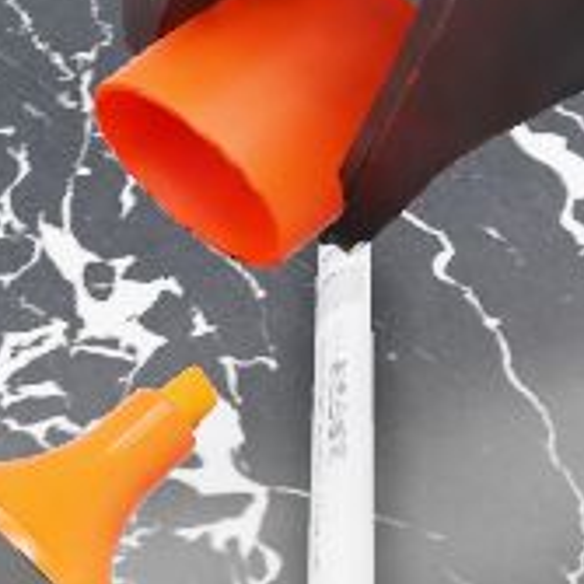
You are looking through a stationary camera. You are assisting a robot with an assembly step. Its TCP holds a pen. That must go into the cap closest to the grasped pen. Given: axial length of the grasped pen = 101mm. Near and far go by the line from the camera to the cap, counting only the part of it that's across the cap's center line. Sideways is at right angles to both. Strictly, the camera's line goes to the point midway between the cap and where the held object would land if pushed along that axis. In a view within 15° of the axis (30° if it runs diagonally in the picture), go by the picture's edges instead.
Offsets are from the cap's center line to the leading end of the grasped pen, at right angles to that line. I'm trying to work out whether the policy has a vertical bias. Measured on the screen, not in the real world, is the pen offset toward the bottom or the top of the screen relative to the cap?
Bottom
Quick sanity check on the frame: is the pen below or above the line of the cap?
Below
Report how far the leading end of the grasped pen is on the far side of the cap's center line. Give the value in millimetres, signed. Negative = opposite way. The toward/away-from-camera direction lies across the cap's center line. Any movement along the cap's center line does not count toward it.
-3
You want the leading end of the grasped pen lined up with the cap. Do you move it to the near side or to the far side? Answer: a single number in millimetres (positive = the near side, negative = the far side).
-3
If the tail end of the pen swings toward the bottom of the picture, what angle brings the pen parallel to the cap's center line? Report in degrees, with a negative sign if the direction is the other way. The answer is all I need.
+1
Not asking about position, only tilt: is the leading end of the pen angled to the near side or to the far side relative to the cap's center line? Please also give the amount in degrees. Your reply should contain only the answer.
3° to the far side
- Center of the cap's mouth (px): [186, 176]
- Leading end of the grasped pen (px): [211, 378]
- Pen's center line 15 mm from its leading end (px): [99, 478]
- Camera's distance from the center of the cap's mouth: 14.6 cm
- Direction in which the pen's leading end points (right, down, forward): [0.57, -0.55, 0.61]
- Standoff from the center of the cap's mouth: 14 mm
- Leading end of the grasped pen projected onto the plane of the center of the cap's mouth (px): [305, 292]
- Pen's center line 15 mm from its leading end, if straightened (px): [98, 481]
